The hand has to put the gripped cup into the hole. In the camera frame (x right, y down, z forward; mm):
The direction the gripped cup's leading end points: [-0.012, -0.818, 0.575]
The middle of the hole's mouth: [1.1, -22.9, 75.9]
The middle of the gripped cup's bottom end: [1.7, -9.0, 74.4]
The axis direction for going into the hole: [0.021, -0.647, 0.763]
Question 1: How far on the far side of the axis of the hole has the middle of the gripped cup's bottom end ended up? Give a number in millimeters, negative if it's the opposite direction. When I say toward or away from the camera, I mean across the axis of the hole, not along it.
+9.6

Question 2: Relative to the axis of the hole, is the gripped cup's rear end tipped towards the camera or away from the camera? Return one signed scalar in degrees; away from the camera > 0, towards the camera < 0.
+15

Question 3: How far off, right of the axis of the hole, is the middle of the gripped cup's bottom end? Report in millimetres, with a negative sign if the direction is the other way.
+0.9

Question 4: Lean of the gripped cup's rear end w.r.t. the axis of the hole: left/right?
Right
